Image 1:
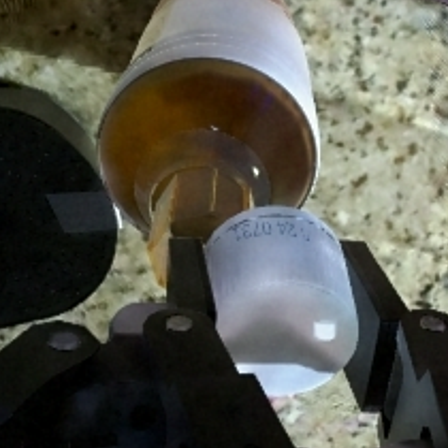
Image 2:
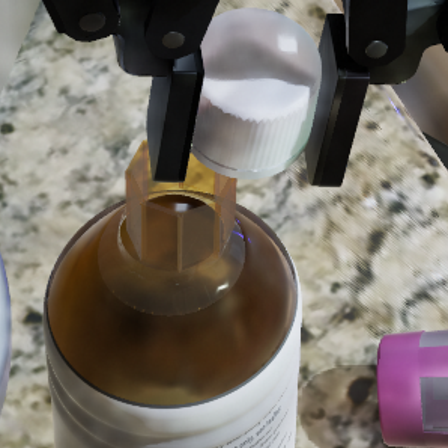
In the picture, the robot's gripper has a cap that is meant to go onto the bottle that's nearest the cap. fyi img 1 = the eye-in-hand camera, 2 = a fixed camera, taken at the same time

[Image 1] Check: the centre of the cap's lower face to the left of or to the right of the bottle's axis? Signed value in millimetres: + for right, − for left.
15.3
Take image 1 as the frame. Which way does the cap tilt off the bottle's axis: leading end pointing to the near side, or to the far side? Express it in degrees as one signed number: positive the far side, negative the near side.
-6
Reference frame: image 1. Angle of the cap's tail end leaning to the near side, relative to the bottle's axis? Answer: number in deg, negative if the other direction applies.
-6
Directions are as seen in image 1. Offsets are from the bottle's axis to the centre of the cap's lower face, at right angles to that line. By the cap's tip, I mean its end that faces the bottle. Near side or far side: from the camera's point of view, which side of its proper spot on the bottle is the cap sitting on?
Near side
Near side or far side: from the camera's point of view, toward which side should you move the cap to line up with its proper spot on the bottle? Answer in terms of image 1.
Far side
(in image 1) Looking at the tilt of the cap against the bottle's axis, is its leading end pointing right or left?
left
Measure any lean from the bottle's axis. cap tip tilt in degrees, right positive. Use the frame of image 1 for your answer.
-3
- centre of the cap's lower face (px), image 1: [272, 266]
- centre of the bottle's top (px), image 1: [202, 258]
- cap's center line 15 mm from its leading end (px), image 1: [276, 312]
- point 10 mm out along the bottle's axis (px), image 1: [200, 282]
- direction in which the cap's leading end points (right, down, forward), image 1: [0.06, -0.58, 0.81]
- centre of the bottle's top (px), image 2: [181, 172]
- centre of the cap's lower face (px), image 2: [244, 122]
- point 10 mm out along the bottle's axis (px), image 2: [181, 145]
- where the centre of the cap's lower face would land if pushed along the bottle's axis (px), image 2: [243, 149]
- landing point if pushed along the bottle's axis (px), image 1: [271, 242]
